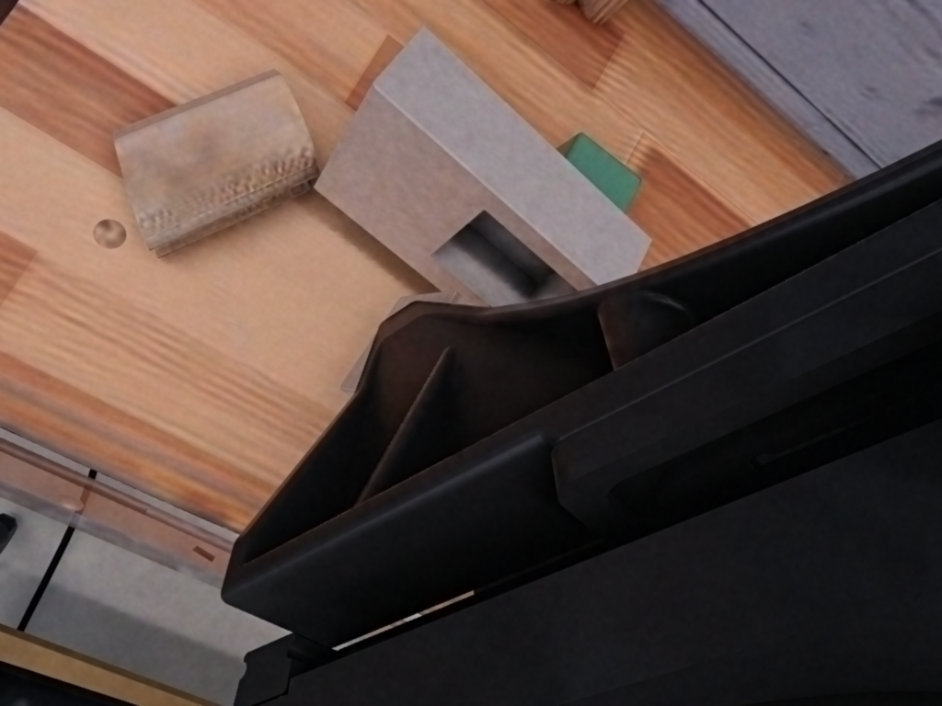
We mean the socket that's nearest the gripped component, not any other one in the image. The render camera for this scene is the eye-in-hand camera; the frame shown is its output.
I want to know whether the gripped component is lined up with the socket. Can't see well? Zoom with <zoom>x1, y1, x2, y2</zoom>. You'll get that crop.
<zoom>340, 110, 640, 410</zoom>
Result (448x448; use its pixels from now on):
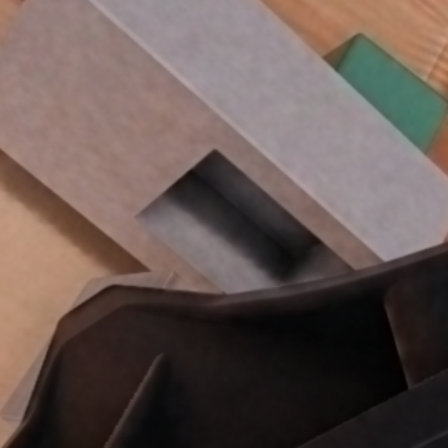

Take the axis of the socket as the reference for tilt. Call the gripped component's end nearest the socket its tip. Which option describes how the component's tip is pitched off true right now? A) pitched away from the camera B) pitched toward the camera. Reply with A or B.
B

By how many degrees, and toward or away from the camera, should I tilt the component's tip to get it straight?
9 degrees, away from the camera.

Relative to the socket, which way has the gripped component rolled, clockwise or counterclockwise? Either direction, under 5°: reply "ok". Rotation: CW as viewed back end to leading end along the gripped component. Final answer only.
Clockwise

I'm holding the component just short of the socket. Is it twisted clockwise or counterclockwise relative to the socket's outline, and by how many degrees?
Clockwise, 12 degrees.

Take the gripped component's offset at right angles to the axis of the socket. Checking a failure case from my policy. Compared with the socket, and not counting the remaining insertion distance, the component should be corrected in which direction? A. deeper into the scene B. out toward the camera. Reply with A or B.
A

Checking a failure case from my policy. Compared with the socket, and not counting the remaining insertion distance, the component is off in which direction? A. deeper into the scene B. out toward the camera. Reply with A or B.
B

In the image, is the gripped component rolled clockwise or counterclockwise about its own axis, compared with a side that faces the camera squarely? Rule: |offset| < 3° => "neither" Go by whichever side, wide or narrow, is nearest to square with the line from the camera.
Clockwise
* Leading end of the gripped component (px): (191, 326)
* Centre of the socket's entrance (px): (239, 243)
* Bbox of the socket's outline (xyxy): [133, 148, 358, 320]
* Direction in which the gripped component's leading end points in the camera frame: [0.50, -0.82, 0.29]
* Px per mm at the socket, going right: 5.5
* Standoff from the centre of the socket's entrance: 20.8 mm
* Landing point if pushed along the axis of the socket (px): (244, 239)
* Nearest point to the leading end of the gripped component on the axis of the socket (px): (186, 329)
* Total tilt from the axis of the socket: 9°
